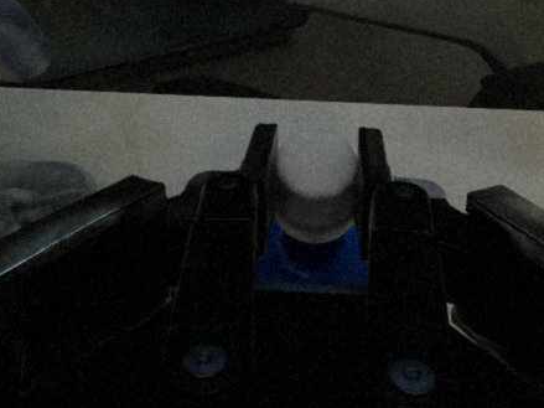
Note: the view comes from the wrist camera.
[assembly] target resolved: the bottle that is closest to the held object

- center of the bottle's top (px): [313, 241]
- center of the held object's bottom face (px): [315, 201]
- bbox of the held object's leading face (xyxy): [271, 163, 358, 243]
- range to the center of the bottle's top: 19.3 cm
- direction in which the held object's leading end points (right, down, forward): [0.01, 0.65, 0.76]
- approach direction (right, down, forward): [-0.10, 0.35, 0.93]
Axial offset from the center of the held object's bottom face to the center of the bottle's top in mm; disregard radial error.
Can't tell exactly from nearly end-on: roughly 0 to 16 mm. A side view would help.
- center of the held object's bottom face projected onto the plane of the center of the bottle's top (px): [309, 206]
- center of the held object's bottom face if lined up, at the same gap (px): [318, 238]
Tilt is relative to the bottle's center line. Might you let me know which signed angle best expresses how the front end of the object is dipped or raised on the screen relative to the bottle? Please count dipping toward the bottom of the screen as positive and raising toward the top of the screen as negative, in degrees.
+19.8°
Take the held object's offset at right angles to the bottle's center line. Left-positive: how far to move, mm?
-1 mm
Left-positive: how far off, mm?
1 mm
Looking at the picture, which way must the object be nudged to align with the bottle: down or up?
Down
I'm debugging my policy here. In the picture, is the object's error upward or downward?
Upward
